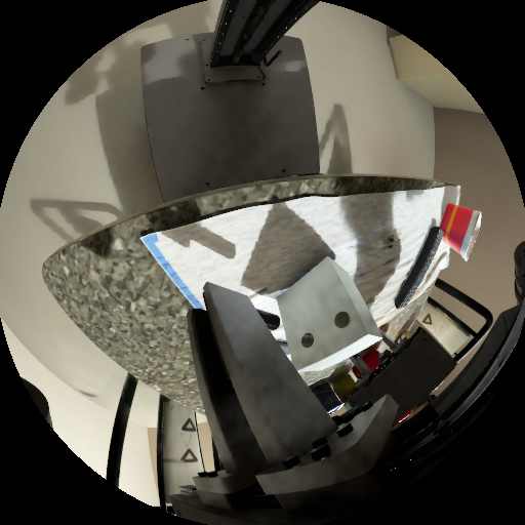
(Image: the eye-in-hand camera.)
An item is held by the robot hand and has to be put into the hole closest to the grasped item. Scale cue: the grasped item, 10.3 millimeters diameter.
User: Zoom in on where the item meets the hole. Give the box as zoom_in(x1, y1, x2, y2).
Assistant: zoom_in(230, 280, 340, 390)
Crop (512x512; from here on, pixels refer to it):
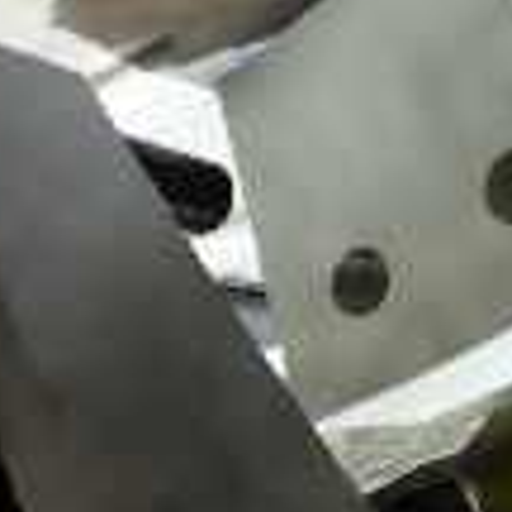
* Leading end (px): (211, 200)
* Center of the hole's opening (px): (359, 282)
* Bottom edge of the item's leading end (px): (202, 236)
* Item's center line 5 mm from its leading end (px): (184, 192)
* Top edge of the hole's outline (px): (367, 247)
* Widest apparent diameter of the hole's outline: 71 px
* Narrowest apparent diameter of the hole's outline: 57 px
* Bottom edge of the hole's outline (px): (351, 317)
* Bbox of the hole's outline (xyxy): [331, 247, 389, 317]
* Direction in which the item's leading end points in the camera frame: [0.75, 0.40, 0.53]
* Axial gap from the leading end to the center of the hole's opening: 31.3 mm
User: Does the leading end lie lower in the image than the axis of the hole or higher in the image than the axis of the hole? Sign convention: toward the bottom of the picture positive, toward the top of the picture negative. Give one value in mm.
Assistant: -7.4
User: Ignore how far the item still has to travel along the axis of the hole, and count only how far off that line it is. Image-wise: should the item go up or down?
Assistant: Down
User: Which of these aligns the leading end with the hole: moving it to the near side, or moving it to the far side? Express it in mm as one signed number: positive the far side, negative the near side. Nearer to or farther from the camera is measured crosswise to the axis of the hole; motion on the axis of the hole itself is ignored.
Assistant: -4.4
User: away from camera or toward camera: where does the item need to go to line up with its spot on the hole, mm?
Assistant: toward camera, 4.4 mm
